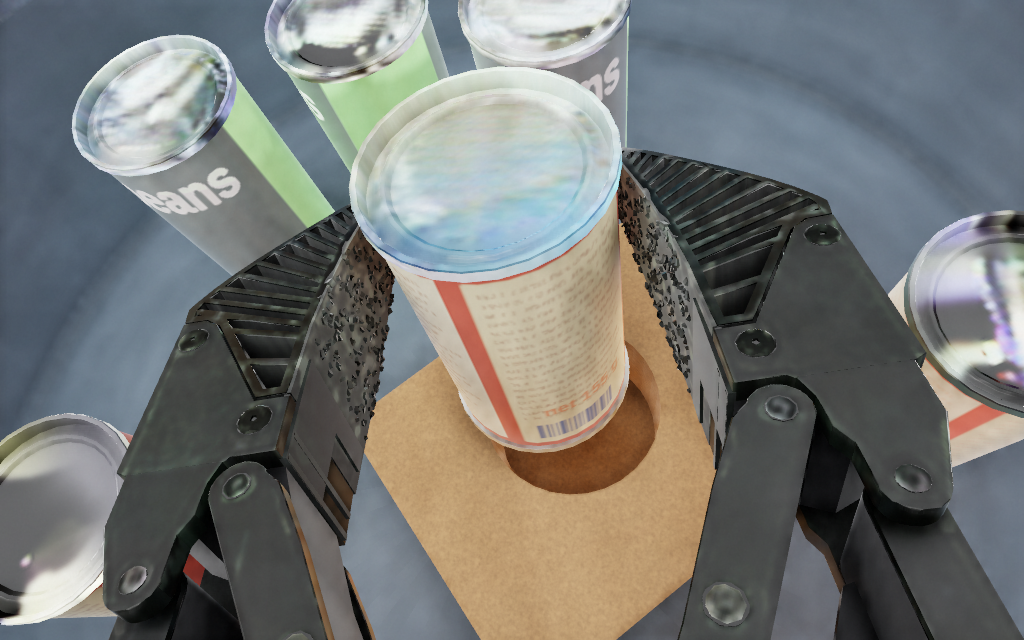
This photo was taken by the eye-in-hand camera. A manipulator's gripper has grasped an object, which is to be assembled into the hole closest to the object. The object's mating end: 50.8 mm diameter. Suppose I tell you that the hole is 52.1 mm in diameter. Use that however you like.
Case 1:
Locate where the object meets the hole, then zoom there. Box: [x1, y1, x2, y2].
[270, 20, 890, 640]
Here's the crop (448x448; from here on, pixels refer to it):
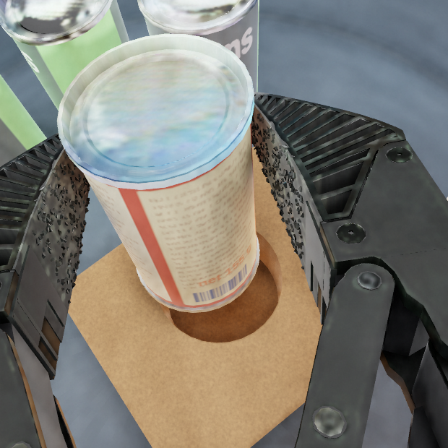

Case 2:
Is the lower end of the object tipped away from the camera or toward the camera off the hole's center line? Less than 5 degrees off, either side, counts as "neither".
Toward

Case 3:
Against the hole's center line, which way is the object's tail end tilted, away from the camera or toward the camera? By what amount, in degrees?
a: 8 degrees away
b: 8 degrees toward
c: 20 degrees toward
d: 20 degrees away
a

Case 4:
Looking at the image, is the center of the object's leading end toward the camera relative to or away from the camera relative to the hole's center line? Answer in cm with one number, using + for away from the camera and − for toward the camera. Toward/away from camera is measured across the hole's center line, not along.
1.1

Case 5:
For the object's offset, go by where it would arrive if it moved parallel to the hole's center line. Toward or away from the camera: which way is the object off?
Away from the camera
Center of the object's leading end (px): (196, 253)
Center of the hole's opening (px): (217, 277)
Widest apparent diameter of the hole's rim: 127 px
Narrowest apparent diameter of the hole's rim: 122 px
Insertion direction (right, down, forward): [0.15, 0.39, 0.91]
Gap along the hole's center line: 0.6 cm
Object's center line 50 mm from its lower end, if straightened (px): (179, 203)
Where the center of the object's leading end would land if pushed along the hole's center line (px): (198, 258)
